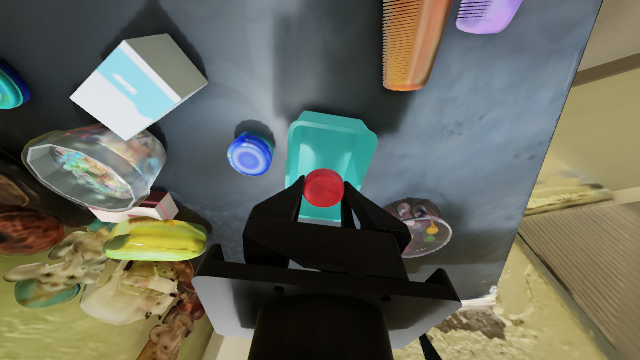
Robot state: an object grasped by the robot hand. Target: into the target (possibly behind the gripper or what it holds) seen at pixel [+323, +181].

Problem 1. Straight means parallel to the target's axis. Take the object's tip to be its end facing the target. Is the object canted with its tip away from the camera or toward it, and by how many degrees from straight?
Tip away from the camera, 6.5°
